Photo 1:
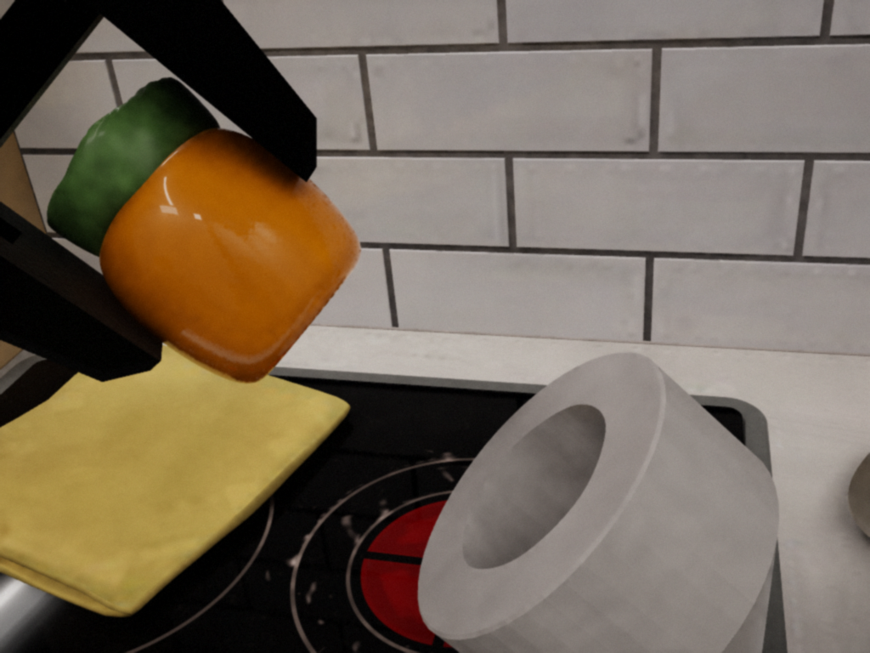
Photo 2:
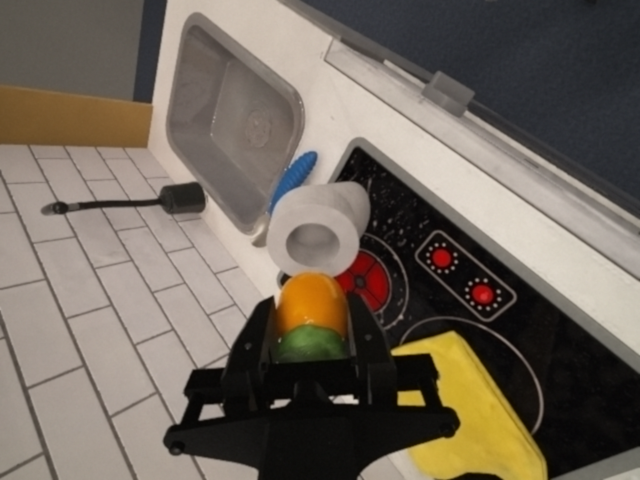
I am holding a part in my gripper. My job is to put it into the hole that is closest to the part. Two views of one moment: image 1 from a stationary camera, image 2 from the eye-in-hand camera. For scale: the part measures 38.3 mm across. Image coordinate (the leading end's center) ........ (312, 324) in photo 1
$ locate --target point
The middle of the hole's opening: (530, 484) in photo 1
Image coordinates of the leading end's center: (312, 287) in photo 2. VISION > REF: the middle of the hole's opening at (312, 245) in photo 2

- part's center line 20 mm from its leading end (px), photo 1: (225, 249)
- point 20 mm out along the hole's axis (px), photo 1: (458, 423)
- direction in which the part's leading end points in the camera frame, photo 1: [0.75, 0.65, 0.10]
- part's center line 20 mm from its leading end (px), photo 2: (312, 316)
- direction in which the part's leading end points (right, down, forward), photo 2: [-0.01, -0.67, 0.74]
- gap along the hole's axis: 56 mm
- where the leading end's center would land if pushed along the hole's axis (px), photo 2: (314, 234)
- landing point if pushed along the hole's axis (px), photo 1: (537, 510)
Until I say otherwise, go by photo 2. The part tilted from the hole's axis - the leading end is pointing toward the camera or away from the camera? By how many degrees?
toward, 8 degrees
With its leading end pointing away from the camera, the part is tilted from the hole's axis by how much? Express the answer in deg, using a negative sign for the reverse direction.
-8
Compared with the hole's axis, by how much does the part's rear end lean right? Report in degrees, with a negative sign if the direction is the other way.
+1
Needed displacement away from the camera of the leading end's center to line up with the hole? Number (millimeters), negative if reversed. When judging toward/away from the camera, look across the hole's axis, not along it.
+10
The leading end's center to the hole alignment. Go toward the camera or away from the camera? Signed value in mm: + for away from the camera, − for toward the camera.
+10
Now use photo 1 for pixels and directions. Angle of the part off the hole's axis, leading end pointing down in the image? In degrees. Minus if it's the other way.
+1
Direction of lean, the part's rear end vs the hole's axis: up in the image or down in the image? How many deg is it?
up, 1 degree
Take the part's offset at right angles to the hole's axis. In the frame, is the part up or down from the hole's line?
It's down from the line in the frame.
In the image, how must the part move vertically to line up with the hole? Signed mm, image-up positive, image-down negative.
+3 mm
